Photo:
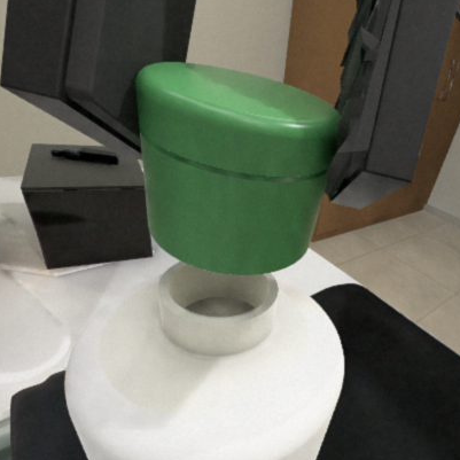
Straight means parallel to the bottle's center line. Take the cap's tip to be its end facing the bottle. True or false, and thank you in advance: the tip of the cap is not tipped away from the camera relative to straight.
False
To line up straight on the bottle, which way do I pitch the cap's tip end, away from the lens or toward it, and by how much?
Toward the lens, 4°
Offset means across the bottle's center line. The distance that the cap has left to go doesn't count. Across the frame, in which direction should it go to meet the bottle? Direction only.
left
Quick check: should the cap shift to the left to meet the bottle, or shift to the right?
It should shift to the left.
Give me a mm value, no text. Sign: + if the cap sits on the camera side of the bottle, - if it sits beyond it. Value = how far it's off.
-1.1
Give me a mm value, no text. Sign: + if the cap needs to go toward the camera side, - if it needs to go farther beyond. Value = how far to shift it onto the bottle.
1.1
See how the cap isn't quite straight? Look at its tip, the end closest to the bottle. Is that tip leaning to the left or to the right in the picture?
Left
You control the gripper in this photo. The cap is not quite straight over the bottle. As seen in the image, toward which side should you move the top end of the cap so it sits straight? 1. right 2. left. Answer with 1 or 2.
2
